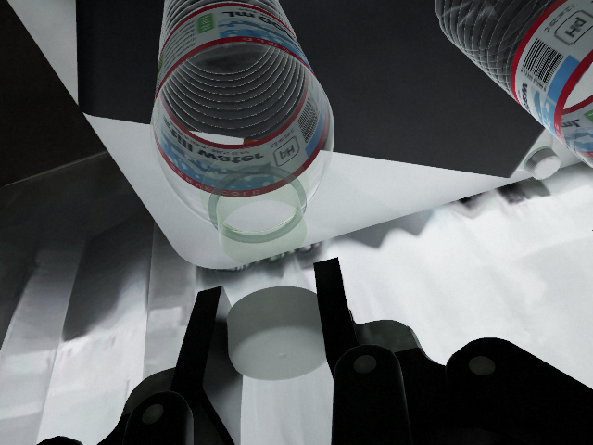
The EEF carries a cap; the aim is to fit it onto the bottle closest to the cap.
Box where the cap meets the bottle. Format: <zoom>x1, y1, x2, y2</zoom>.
<zoom>100, 100, 390, 390</zoom>
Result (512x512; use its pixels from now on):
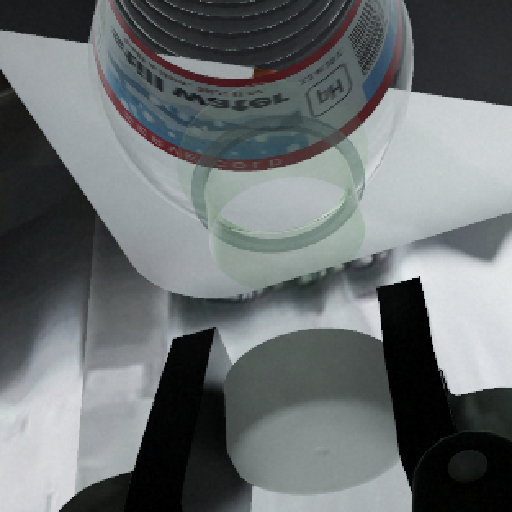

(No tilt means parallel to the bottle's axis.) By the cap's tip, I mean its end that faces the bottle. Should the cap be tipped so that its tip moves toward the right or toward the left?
Its tip should move toward the left.

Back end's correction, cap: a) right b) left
a

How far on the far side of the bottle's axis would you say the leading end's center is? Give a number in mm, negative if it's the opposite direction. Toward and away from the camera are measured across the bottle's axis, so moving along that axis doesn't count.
16.6

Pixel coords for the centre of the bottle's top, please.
(280, 191)

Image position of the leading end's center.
(314, 386)

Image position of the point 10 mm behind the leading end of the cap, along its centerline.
(321, 444)

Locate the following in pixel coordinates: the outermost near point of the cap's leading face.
(304, 329)

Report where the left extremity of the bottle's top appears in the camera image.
(192, 207)

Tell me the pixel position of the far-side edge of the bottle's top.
(291, 252)

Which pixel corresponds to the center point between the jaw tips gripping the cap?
(311, 354)

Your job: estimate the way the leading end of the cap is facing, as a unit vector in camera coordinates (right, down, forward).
[-0.13, -0.68, 0.73]

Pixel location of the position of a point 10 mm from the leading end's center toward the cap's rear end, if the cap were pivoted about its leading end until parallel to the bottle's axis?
(324, 443)

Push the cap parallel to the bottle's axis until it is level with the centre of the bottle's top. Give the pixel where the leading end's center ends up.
(291, 261)

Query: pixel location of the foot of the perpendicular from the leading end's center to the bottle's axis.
(302, 316)
